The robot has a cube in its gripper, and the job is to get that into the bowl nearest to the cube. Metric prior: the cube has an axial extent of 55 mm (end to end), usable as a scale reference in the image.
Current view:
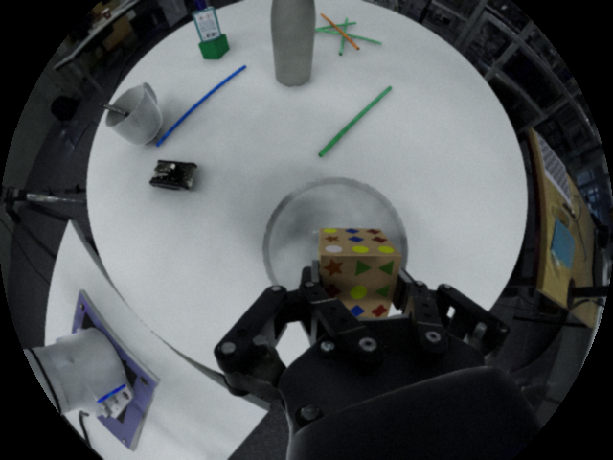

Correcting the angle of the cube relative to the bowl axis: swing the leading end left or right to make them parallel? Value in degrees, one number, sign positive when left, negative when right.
4
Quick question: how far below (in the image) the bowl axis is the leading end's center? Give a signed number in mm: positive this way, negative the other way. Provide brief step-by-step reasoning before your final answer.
Leading end at (347, 256), bowl at (339, 248)
Gap along the axis ≈ 19.9 mm
Pushed straight in, it lands at (343, 257)
Its miss has a component of 8.4 px down in the image
Scale that way ≈ 1.0 px/mm
Offset = 8.4 / 1.0 = 8.4 mm
Final answer: 8.4
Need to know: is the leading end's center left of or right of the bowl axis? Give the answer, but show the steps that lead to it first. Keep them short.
Leading end at (347, 256), bowl at (339, 248)
Gap along the axis ≈ 19.9 mm
Pushed straight in, it lands at (343, 257)
Its miss has a component of 3.1 px right
Scale that way ≈ 0.98 px/mm
Offset = 3.1 / 0.98 = 3.2 mm
Final answer: right
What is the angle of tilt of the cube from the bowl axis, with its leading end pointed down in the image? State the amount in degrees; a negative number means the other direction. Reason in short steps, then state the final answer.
Leading end at (347, 256)
50 mm back along its center line: (357, 287)
If it were straight, that would be at (364, 251)
The difference has a component of 35.6 px down in the image
At about 1.46 px/mm, that's 35.6 / 1.46 = 24.4 mm
Its rear end leans asin(24.4 / 50) = 29° that way, so its leading end points up in the image
Final answer: -29
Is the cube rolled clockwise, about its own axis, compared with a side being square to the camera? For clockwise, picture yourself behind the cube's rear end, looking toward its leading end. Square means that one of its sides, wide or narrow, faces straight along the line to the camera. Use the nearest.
yes
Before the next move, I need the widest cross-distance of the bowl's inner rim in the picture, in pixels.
140 px
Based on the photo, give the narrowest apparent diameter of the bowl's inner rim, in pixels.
138 px
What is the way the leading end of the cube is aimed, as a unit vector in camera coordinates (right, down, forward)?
[0.04, -0.32, 0.95]
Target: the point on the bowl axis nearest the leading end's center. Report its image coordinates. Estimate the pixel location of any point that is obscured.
(344, 246)
